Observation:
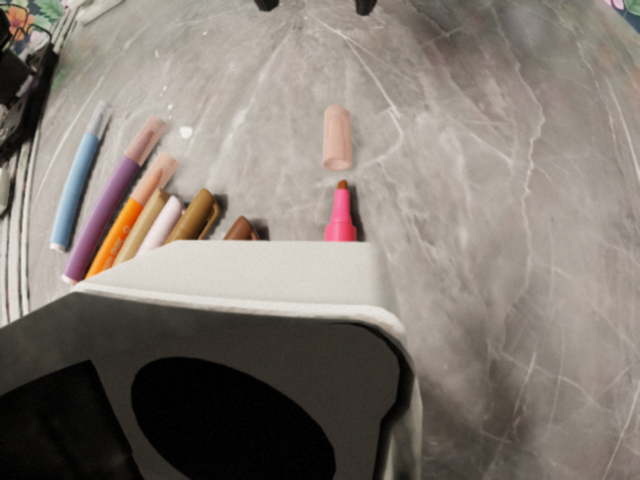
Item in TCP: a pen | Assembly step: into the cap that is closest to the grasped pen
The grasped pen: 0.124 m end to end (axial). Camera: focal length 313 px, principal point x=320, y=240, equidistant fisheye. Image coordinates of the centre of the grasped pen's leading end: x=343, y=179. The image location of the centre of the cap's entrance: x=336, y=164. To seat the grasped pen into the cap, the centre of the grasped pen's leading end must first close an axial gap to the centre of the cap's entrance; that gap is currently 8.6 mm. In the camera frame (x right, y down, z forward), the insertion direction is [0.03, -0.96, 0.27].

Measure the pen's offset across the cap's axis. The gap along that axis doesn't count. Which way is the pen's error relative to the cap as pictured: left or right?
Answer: Right
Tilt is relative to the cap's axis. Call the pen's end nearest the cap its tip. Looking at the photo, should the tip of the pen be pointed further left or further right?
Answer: It should be pointed further left.
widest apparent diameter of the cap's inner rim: 20 px
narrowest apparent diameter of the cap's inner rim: 10 px
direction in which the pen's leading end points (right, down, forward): [0.06, -0.96, 0.28]
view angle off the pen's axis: 62°
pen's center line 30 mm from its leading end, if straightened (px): x=343, y=234
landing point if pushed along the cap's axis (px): x=343, y=164
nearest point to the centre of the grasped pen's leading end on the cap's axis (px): x=336, y=179
